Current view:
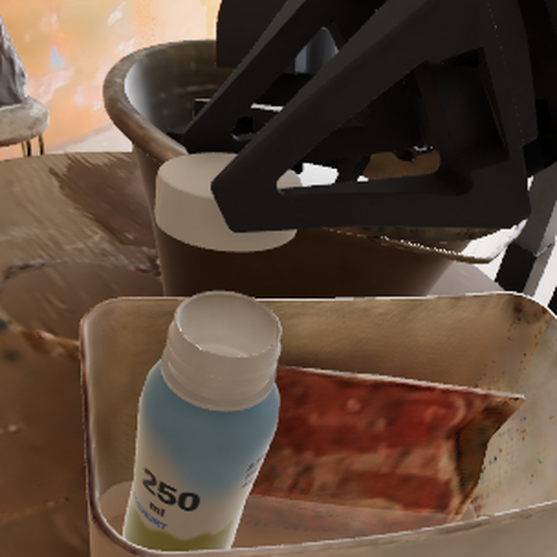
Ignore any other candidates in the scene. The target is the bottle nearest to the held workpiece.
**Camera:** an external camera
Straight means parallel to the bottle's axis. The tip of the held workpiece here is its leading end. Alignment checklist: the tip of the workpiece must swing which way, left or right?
left
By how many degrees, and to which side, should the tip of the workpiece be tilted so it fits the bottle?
4° to the left
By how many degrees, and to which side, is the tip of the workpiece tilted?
4° to the right
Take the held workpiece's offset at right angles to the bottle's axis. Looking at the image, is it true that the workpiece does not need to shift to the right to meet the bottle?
No
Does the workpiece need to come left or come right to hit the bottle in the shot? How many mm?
Right, 6 mm
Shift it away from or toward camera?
Away
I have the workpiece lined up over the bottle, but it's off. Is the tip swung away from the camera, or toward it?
Toward the camera.
